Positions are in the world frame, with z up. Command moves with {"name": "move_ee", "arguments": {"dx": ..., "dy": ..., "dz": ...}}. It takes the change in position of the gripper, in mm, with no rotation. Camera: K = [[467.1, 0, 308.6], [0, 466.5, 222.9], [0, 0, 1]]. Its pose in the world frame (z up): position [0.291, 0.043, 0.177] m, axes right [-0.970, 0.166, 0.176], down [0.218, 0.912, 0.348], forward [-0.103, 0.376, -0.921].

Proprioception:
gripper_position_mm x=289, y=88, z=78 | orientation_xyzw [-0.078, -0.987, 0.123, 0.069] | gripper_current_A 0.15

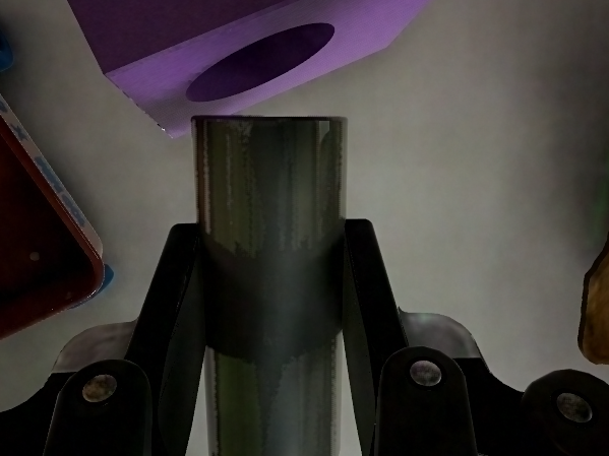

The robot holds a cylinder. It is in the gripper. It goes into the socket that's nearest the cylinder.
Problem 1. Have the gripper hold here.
{"name": "move_ee", "arguments": {"dx": 0, "dy": 0, "dz": 0}}
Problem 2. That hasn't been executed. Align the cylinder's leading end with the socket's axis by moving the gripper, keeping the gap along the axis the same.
{"name": "move_ee", "arguments": {"dx": -3, "dy": 0, "dz": -2}}
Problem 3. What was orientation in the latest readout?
[-0.078, -0.987, 0.123, 0.069]
